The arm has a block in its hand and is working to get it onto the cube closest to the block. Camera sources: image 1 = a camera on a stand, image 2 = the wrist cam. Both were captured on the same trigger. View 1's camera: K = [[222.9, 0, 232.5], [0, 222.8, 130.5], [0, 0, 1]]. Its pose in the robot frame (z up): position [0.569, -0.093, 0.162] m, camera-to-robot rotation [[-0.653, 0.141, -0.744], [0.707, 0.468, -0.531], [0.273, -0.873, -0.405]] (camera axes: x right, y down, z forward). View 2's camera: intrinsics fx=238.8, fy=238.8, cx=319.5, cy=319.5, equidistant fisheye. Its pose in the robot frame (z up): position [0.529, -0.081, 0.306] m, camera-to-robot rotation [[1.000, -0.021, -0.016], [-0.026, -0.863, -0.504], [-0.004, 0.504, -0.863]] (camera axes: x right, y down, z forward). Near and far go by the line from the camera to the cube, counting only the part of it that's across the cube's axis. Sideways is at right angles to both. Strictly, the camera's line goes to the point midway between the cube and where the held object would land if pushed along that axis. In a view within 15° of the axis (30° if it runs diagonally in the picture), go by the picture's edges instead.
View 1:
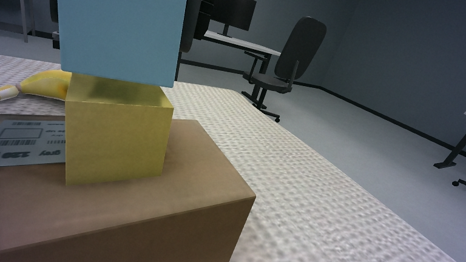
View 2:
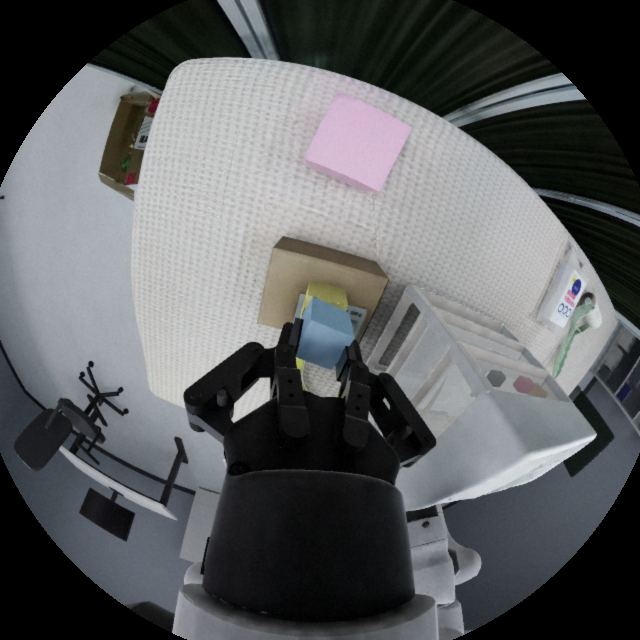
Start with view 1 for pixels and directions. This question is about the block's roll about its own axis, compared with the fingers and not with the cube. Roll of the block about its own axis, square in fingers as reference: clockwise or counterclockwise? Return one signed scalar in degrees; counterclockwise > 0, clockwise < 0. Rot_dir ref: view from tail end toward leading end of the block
-10.7
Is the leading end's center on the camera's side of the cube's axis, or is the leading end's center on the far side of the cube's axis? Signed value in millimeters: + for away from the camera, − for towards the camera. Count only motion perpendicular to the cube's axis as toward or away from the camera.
-2
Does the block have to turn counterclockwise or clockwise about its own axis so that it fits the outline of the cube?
Counterclockwise
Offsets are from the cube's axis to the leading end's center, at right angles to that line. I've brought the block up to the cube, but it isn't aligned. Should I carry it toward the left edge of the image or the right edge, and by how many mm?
The left edge, 1 mm
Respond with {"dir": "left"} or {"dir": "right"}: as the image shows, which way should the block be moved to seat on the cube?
{"dir": "left"}
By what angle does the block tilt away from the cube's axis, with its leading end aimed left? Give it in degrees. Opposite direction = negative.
-0.8
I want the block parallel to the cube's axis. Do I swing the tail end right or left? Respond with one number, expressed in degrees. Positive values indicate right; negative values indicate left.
0.8
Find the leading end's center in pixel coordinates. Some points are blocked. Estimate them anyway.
(125, 69)
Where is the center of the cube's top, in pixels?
(121, 87)
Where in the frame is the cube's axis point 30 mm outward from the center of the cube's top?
(127, 8)
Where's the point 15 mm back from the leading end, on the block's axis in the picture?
(128, 28)
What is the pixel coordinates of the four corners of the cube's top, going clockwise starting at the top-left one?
(71, 68), (155, 79), (174, 107), (64, 100)
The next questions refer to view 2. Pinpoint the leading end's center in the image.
(321, 320)
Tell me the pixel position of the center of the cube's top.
(322, 318)
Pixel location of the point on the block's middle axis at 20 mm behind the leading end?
(322, 334)
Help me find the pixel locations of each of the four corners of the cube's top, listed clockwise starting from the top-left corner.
(307, 294), (348, 305), (335, 339), (297, 329)
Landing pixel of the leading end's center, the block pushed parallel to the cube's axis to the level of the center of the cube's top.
(321, 315)
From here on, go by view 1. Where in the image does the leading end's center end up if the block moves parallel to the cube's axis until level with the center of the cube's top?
(124, 89)
